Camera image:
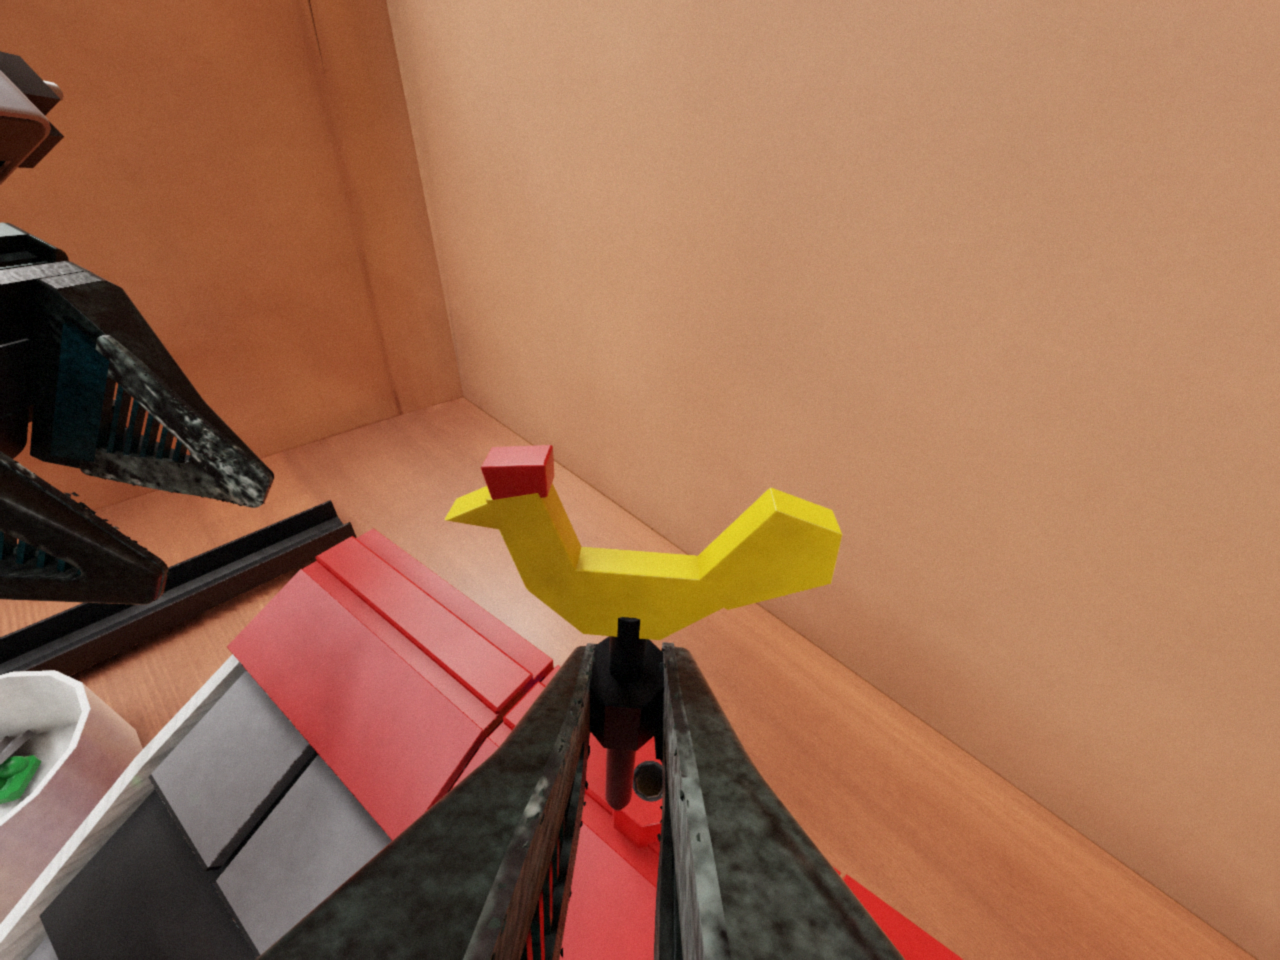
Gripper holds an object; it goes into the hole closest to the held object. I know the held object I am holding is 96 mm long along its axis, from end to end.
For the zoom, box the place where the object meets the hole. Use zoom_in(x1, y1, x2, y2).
zoom_in(470, 660, 770, 960)
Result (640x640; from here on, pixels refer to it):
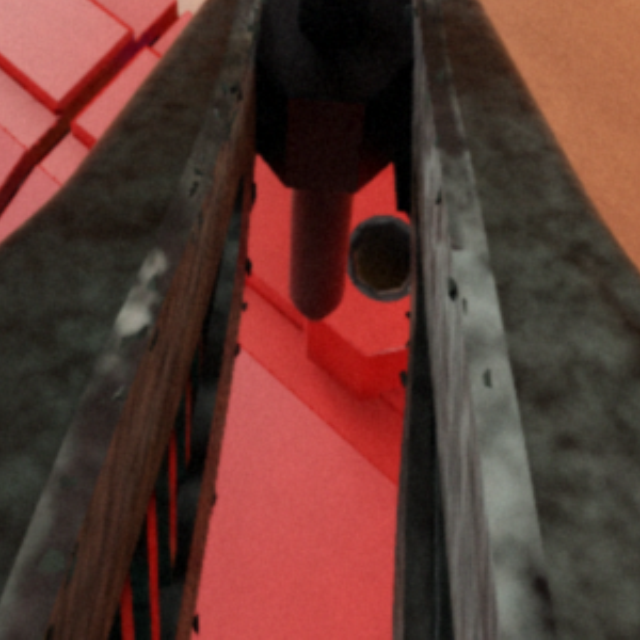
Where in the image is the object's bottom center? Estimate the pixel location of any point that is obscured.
[315, 310]
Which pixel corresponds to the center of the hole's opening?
[384, 257]
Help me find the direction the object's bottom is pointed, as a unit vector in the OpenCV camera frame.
[-0.05, 0.81, 0.58]
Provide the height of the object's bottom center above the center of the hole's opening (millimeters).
25.9
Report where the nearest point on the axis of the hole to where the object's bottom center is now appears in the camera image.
[398, 164]
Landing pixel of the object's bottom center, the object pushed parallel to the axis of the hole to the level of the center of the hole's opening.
[310, 394]
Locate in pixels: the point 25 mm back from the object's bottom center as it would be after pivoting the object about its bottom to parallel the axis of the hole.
[321, 204]
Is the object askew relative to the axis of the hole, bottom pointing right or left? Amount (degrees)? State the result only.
0.0 degrees
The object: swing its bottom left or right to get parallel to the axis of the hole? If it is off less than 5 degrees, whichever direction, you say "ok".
ok
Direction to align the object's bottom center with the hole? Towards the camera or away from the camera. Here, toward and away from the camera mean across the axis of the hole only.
Away
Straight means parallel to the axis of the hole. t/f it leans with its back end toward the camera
false
